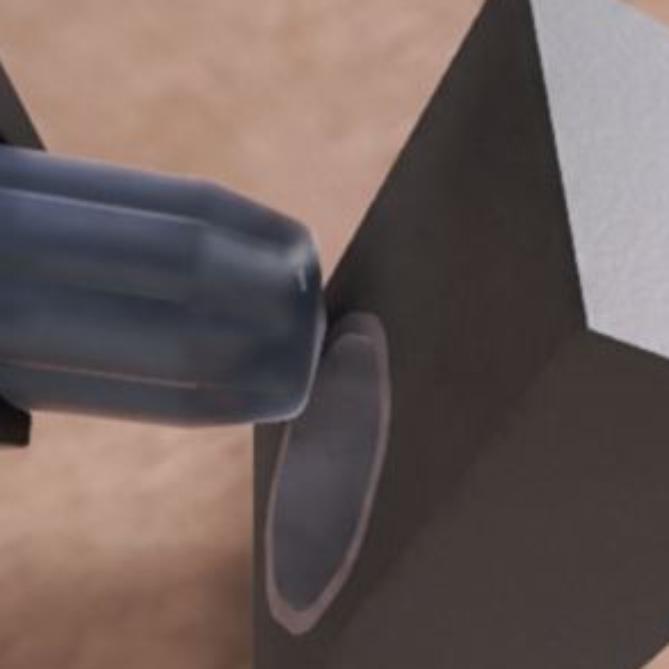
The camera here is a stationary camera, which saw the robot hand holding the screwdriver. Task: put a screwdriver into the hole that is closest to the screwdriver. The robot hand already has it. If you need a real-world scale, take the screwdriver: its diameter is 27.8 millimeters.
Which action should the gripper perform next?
Tilt the screwdriver's rear end 9 degrees toward the top of the picture and 13 degrees toward the viewer, pivoting on its leading end. Move the screwdriver 16.5 mm toward the bottom of the picture and 5.3 mm toward the viewer. Then push it straight in.
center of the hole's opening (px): [322, 471]
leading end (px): [326, 326]
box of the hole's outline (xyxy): [273, 334, 380, 612]
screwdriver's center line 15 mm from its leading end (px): [189, 306]
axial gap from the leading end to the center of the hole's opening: 2.0 mm
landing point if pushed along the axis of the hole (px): [342, 331]
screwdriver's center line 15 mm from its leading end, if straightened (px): [195, 284]
